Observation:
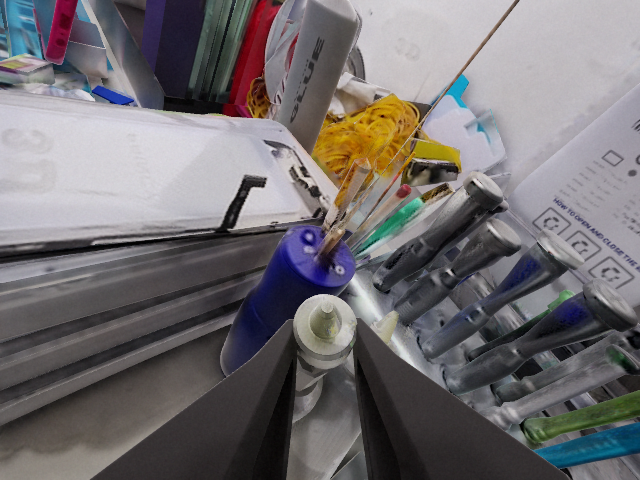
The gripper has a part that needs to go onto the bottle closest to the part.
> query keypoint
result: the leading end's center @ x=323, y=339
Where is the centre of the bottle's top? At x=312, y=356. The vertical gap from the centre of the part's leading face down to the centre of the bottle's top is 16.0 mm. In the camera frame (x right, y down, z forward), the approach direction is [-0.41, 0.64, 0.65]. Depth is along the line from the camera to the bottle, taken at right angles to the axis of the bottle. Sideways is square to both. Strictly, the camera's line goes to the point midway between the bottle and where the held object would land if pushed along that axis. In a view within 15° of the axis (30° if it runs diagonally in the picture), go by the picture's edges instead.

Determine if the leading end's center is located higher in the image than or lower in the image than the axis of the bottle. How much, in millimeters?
Higher, 1.8 mm
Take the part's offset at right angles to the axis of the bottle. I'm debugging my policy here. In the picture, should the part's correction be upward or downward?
Downward
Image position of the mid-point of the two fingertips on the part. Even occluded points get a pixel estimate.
x=324, y=331
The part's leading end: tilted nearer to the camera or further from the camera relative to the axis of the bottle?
Further
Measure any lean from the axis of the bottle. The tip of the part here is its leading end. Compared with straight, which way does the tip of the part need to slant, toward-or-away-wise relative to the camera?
Toward the camera
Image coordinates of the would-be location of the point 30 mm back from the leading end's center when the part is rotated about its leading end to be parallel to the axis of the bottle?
x=361, y=301
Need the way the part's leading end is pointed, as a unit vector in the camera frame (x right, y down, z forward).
[0.00, 0.54, 0.84]
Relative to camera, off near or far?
Near
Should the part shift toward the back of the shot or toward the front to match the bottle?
Toward the back
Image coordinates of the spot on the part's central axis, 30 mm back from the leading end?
x=324, y=315
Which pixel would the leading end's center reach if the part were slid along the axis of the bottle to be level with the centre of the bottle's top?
x=308, y=354
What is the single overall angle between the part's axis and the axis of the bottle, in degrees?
27°
